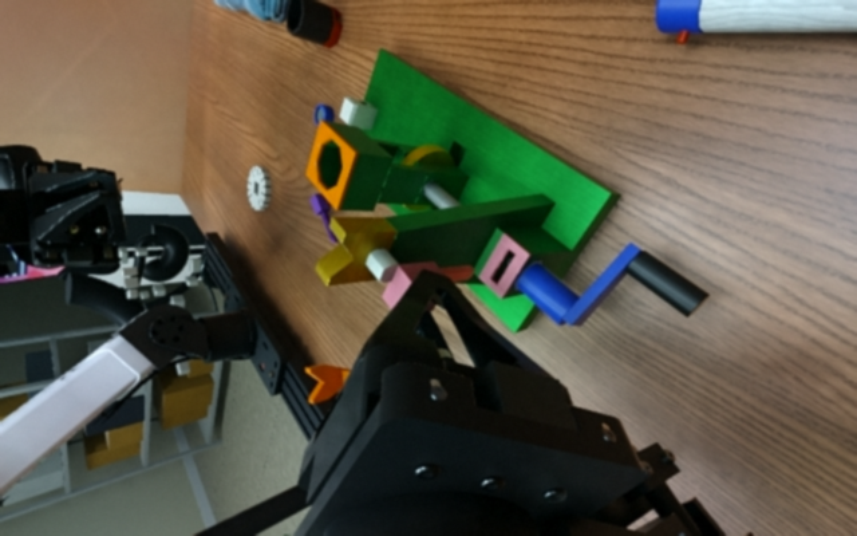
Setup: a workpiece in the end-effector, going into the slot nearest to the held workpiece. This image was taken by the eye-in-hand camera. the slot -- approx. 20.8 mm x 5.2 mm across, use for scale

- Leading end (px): (465, 281)
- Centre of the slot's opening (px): (502, 266)
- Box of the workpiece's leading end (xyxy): [455, 265, 476, 297]
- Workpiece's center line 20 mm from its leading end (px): (437, 285)
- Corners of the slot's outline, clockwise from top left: (507, 248), (514, 254), (497, 284), (490, 277)
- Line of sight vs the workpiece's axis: 42°
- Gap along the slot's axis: 3.0 cm
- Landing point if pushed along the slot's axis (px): (500, 276)

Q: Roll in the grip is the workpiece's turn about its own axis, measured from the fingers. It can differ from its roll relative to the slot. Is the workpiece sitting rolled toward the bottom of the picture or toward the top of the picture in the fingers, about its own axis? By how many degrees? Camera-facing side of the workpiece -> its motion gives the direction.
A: 2° up

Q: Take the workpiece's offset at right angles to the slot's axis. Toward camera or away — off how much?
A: 3 mm away from the camera.

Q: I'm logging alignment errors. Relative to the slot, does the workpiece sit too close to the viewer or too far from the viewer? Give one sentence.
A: It sits too far from the viewer.

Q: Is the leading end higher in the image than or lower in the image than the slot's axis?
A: Lower

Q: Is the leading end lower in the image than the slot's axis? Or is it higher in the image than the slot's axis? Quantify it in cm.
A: 0.5 cm lower

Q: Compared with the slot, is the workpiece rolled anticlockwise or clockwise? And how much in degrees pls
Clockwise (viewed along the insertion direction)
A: 3° clockwise
